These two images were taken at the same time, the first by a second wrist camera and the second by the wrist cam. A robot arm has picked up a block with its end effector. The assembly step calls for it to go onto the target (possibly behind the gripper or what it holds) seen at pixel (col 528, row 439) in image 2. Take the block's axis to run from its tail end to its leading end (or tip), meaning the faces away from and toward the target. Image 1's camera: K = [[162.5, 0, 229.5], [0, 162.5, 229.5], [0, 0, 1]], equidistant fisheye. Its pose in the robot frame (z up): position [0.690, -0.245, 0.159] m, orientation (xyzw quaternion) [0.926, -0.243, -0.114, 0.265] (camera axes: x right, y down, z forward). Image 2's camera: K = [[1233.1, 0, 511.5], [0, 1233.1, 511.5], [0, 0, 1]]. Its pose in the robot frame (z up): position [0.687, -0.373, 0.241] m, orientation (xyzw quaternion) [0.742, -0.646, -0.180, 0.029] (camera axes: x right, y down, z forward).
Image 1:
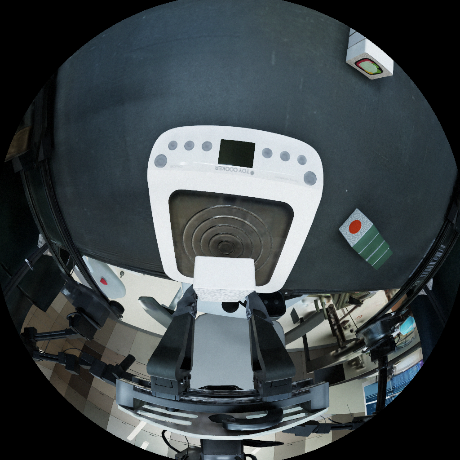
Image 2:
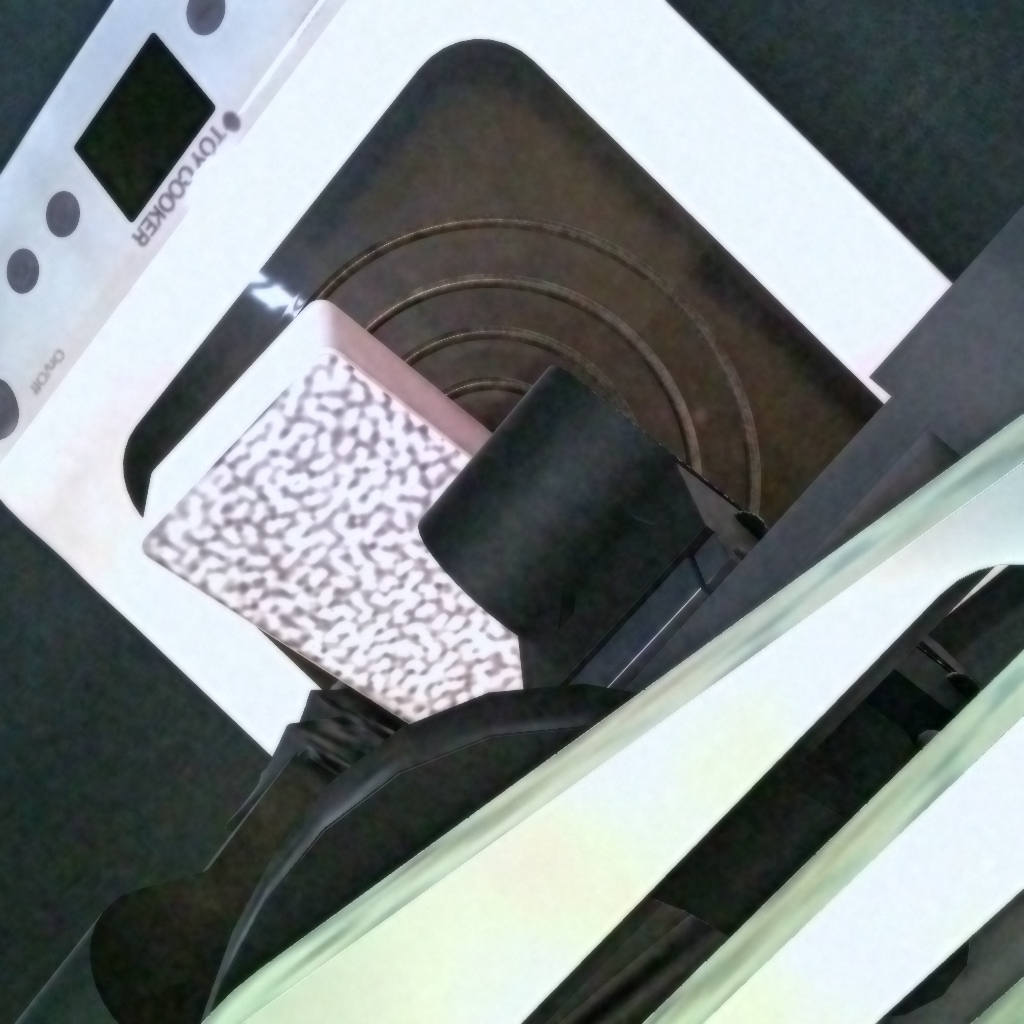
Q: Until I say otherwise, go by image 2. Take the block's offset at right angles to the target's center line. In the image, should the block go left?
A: No

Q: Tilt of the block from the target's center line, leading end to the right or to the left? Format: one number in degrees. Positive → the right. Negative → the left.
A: -23.1

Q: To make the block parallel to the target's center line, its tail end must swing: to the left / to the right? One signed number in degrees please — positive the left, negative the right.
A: +23.1

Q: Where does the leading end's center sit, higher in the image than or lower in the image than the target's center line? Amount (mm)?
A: lower, 6 mm

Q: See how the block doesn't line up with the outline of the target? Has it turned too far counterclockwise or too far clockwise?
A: clockwise

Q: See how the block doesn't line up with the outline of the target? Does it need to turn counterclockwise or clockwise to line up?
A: counterclockwise

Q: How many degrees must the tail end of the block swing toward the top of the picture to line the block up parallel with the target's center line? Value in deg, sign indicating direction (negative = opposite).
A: +11.4

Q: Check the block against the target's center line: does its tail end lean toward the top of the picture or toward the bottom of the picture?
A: down
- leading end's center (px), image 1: [221, 271]
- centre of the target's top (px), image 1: [236, 248]
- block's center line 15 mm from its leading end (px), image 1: [221, 289]
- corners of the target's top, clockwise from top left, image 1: [165, 170], [323, 192], [279, 294], [179, 282]
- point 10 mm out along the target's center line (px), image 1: [235, 255]
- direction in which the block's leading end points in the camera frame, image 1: [0.00, -0.86, 0.52]
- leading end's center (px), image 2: [419, 525]
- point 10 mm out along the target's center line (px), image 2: [515, 452]
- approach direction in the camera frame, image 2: [0.23, -0.28, 0.93]
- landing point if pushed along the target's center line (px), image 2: [478, 468]
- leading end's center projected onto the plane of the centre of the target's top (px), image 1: [226, 245]

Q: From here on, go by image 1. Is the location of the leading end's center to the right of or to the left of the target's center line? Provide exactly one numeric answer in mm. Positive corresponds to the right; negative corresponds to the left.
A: -10

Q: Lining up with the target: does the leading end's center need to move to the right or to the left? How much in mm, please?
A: right, 10 mm
